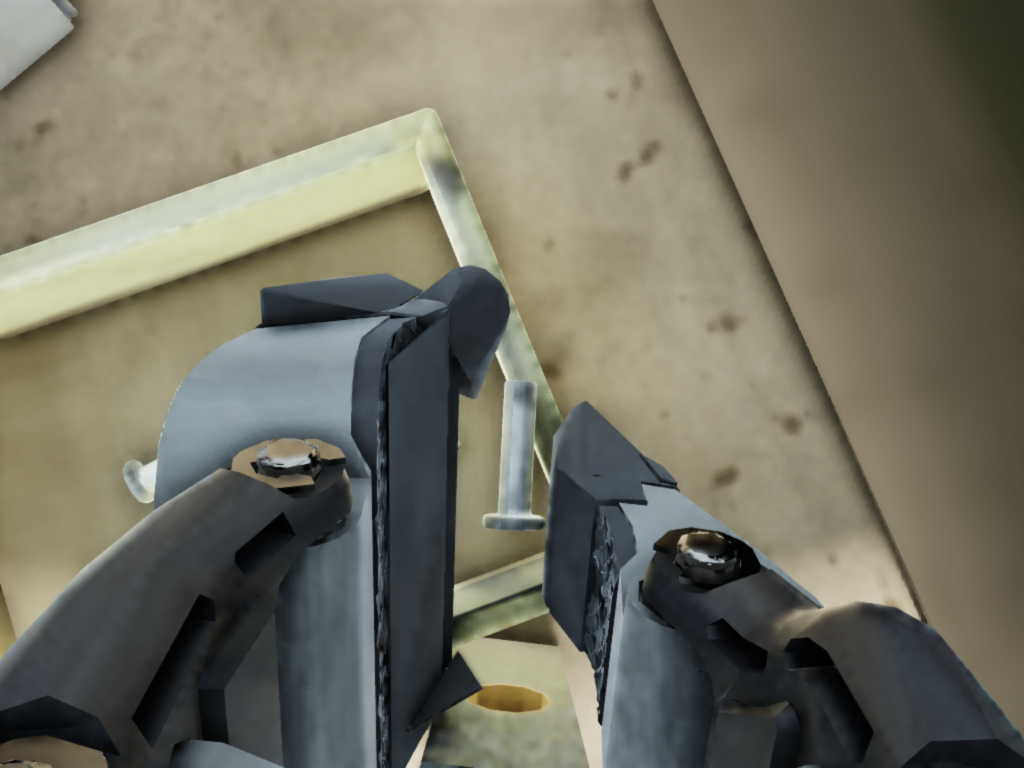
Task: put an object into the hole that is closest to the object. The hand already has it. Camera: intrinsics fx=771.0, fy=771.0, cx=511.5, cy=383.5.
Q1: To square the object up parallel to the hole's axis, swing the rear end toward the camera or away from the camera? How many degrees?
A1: 0°
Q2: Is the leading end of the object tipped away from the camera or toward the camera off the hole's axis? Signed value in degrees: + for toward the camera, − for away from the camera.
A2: 0
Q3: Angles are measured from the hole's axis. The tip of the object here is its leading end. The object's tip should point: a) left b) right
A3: a
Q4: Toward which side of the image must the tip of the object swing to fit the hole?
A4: Left
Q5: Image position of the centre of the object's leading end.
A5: x=513, y=527
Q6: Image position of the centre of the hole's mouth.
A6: x=507, y=697
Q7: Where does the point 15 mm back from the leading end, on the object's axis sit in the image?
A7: x=518, y=429
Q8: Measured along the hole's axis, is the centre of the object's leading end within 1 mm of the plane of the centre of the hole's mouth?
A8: no
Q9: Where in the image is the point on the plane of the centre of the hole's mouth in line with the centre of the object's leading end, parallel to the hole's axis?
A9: x=494, y=697
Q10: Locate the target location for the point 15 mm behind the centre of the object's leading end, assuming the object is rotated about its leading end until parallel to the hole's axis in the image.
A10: x=524, y=429
